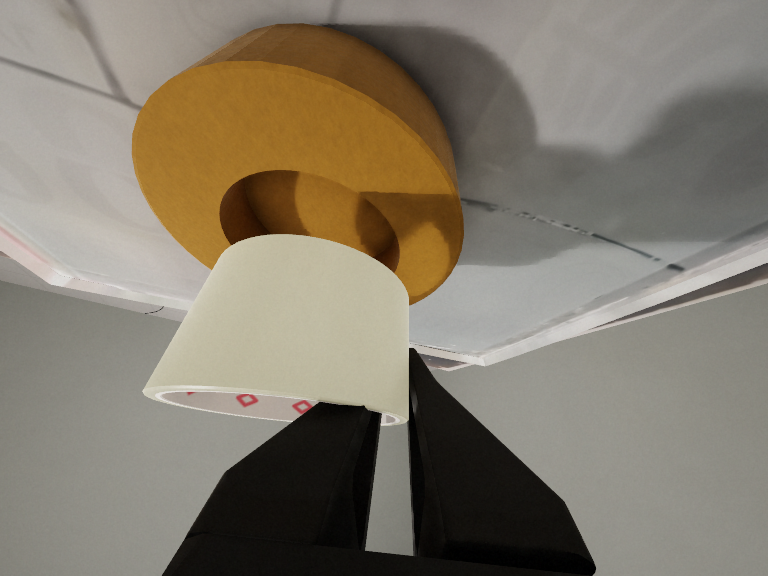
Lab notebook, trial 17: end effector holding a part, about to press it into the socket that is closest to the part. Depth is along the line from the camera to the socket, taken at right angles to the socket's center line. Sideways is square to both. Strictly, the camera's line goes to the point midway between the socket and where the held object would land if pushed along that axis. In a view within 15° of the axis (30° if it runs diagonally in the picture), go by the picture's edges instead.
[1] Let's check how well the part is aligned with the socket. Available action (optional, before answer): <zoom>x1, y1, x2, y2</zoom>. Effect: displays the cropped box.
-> <zoom>100, 150, 520, 570</zoom>
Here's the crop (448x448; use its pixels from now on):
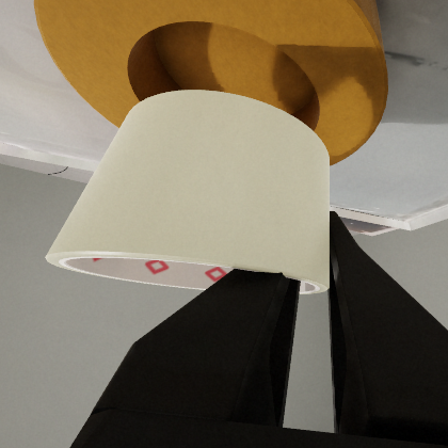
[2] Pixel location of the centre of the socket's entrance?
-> (229, 108)
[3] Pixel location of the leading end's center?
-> (233, 160)
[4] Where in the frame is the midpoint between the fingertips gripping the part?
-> (316, 222)
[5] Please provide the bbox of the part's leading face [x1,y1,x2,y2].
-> [125, 89, 329, 198]
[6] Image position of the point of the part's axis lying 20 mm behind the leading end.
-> (222, 203)
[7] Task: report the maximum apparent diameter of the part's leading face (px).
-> 209
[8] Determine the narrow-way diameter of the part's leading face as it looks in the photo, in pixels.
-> 101
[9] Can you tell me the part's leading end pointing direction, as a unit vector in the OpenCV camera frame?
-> [0.06, -0.83, 0.55]
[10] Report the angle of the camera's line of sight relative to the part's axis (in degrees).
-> 61
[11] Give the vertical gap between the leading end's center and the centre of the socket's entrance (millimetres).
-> 24.8
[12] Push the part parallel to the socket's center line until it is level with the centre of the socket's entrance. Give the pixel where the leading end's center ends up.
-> (244, 117)
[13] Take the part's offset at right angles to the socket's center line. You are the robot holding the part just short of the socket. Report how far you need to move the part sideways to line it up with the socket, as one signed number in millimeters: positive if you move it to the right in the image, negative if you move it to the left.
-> -8.1 mm
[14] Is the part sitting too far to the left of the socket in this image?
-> No
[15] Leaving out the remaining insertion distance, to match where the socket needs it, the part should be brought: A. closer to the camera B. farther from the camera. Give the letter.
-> A
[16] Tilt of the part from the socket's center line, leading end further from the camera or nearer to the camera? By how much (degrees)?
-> 0°
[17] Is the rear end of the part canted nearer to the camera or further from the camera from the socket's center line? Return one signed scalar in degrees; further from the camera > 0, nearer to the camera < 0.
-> 0
